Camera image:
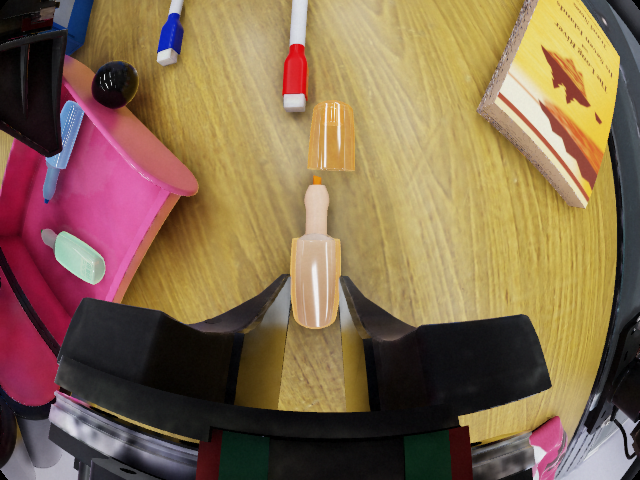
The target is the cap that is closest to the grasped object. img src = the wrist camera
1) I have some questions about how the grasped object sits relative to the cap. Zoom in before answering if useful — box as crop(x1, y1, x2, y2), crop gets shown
crop(250, 150, 370, 270)
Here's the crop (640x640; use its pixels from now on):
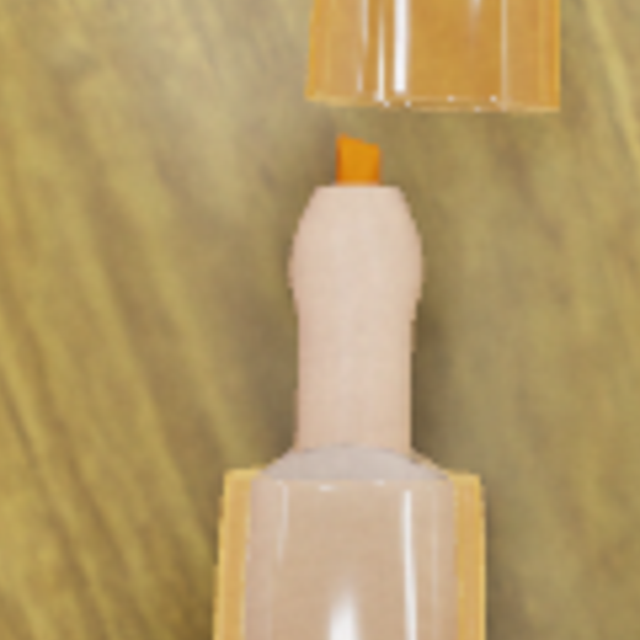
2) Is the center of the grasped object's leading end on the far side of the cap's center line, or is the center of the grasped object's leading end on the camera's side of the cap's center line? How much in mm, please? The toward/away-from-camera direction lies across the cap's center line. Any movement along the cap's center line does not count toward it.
Hard to tell from this view: probably between 20 mm to the camera's side and 7 mm to the far side. I'd look again from closer, or from another side.
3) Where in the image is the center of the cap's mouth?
(431, 104)
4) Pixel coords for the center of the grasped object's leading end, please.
(358, 135)
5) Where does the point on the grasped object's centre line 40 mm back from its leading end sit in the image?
(352, 540)
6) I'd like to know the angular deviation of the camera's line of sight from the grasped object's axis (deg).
81.5°
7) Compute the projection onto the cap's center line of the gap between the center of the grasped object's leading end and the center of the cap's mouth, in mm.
3 mm
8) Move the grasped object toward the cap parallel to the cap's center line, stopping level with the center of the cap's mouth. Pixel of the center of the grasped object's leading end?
(359, 101)
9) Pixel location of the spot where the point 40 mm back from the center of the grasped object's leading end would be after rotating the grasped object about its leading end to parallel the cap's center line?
(344, 533)
